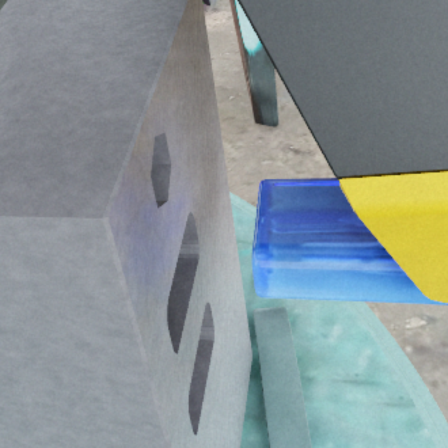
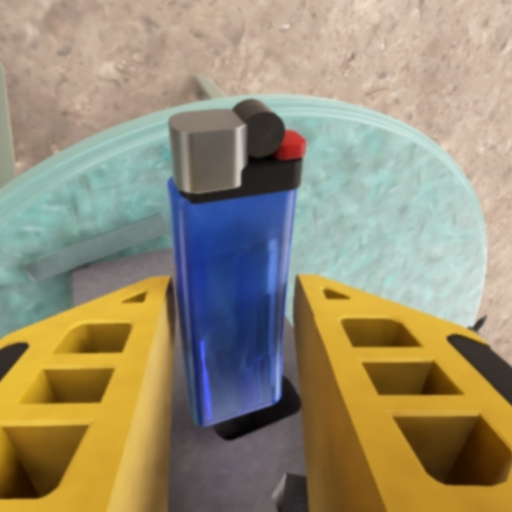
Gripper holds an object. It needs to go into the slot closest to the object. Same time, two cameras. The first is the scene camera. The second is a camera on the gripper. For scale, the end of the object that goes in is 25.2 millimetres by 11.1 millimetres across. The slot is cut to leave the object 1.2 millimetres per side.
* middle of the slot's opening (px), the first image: (184, 278)
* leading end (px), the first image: (257, 235)
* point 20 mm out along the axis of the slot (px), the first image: (297, 284)
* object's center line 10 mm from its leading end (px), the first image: (314, 235)
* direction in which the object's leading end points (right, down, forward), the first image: [-0.92, 0.03, 0.40]
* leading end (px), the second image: (234, 398)
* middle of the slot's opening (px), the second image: (255, 406)
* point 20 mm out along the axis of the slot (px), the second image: (258, 359)
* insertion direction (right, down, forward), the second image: [-0.01, 0.89, 0.45]
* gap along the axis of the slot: 12.6 mm
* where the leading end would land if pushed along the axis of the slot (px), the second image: (233, 427)
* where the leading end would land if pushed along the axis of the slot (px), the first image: (189, 233)
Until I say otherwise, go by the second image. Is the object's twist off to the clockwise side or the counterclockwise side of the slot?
clockwise
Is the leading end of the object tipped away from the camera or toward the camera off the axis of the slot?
away
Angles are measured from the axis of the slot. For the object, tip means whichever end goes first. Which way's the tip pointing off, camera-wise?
Away from the camera.
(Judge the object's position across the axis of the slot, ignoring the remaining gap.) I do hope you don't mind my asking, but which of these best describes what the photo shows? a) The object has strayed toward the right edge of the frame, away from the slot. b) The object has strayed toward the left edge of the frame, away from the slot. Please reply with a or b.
b
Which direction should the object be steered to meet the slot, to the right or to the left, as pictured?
It should be steered to the right.
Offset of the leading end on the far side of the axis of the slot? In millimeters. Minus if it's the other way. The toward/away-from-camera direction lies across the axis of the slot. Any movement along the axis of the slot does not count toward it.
-6.8
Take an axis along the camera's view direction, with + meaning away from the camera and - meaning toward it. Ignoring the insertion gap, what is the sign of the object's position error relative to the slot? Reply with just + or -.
-
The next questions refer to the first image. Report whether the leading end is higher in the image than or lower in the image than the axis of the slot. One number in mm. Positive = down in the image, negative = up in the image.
-8.4
